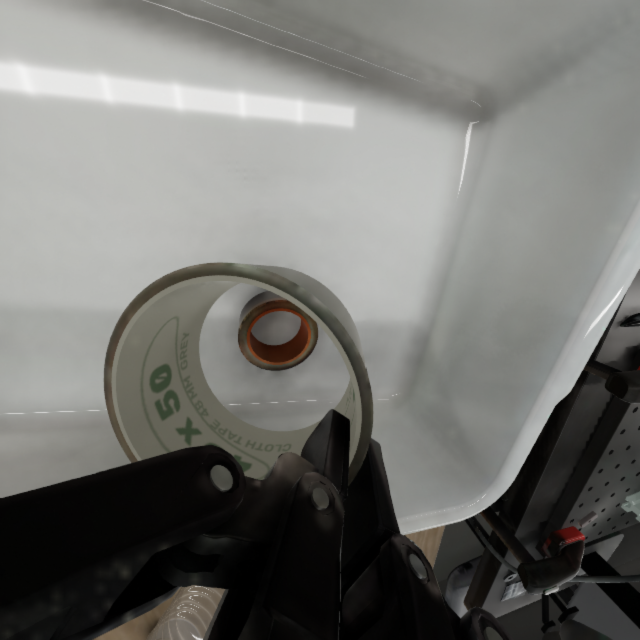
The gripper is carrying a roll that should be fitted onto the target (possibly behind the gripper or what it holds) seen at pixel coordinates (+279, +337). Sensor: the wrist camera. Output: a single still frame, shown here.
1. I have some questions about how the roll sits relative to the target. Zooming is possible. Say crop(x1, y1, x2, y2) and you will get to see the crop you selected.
crop(100, 150, 410, 460)
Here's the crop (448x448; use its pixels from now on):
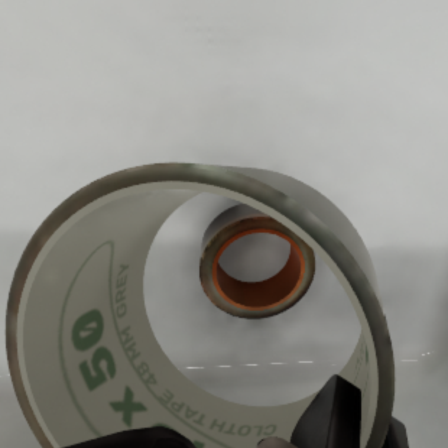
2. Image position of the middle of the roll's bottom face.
(251, 301)
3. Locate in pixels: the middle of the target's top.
(259, 271)
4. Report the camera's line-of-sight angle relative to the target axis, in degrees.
26
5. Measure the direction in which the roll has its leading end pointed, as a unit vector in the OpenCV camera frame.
[0.09, -0.18, 0.98]
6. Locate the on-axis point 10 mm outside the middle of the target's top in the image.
(262, 281)
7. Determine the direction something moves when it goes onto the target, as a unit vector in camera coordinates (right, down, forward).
[-0.25, -0.36, 0.90]
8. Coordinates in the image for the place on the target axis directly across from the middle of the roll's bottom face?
(270, 309)
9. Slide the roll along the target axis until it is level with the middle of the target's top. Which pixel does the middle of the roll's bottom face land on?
(244, 263)
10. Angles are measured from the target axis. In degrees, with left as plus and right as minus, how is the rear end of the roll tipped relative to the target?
+18°
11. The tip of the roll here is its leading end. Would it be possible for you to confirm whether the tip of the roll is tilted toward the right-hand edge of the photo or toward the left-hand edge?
It is tilted toward the right-hand edge.
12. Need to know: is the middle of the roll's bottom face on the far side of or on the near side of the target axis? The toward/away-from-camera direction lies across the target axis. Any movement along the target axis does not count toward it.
near side
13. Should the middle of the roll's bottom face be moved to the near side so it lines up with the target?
no
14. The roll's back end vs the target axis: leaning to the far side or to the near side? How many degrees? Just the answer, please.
15° to the near side
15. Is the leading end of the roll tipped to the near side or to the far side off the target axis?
far side
